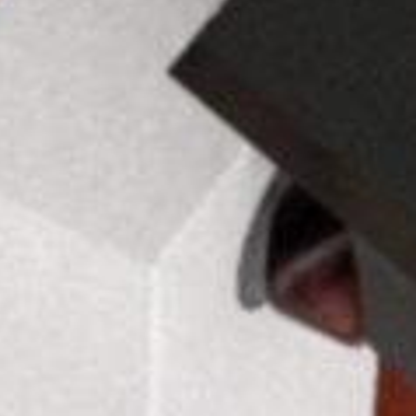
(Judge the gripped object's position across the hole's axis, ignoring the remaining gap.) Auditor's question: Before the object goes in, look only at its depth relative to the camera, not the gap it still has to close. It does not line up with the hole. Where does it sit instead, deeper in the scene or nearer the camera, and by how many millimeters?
Nearer the camera, 1.6 mm
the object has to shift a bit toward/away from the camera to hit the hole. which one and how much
away, 1.6 mm
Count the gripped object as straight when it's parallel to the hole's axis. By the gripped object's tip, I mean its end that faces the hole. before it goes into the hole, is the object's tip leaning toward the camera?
no
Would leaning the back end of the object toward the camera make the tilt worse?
Yes
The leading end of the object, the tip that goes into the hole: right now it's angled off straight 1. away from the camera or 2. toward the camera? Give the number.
1
